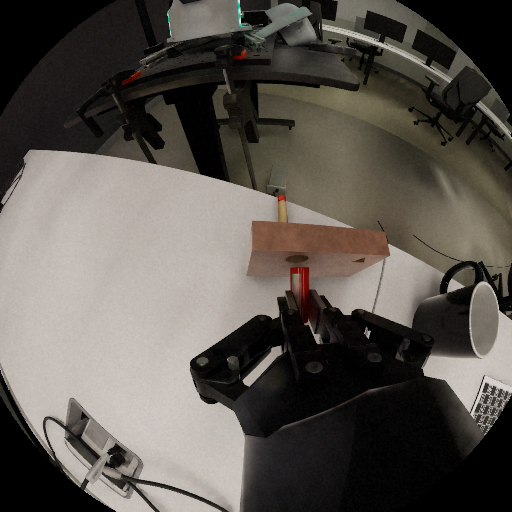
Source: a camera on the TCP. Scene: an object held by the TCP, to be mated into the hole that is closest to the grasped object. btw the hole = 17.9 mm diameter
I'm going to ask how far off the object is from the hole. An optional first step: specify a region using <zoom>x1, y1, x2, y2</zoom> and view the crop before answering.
<zoom>240, 230, 340, 330</zoom>
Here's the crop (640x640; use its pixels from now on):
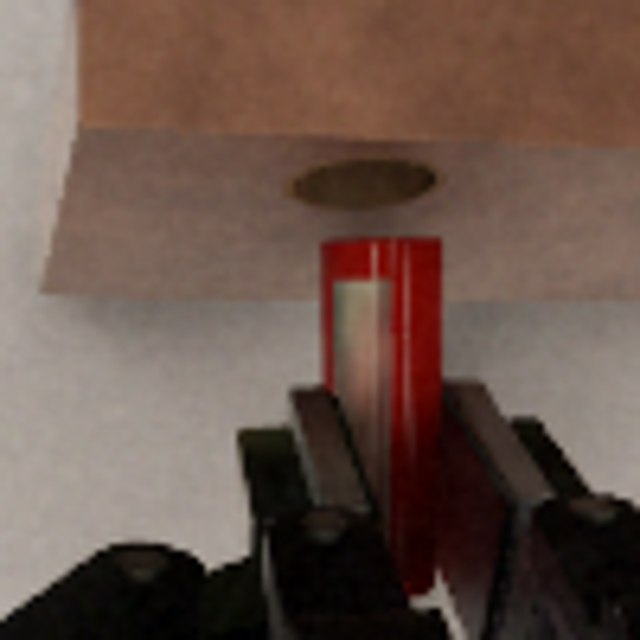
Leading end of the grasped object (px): x=380, y=239
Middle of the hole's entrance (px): x=363, y=184
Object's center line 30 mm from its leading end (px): x=381, y=469
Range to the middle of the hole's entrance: 16.0 cm
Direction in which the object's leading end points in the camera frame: [-0.01, -1.00, 0.08]
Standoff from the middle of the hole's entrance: 4.3 mm
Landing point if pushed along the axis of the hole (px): x=378, y=207
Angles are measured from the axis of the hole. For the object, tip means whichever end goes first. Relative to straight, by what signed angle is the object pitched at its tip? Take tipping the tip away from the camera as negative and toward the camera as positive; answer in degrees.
+15°
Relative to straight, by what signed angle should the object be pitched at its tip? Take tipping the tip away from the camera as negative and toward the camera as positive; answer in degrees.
-15°
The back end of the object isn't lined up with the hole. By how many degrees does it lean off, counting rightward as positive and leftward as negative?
-3°
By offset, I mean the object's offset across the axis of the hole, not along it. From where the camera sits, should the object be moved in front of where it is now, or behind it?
in front
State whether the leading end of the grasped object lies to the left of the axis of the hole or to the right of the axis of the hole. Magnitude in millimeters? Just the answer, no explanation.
Right, 1.6 mm
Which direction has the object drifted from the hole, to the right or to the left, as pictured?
It has drifted to the right.
